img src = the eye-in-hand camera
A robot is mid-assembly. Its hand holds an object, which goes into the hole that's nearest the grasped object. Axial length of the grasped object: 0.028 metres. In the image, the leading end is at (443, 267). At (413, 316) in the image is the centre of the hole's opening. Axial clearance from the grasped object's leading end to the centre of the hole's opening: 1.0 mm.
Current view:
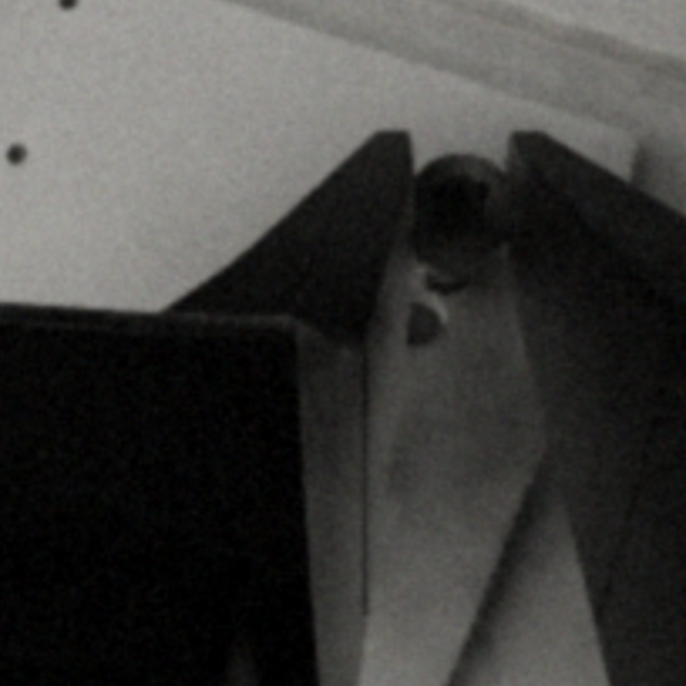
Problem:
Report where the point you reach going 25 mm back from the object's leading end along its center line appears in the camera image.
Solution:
(460, 212)
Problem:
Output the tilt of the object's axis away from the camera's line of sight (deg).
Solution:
16°
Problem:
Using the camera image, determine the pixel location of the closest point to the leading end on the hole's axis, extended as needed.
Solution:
(413, 314)
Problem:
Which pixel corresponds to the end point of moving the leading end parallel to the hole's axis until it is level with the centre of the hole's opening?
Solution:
(443, 269)
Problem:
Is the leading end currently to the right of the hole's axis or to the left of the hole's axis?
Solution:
right
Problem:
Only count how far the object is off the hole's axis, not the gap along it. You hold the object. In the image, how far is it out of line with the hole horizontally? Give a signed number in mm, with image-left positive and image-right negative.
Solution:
-4 mm
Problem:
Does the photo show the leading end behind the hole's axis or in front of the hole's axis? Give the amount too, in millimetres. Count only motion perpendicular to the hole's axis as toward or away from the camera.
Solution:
behind, 7 mm
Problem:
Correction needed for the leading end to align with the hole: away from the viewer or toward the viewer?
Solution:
toward
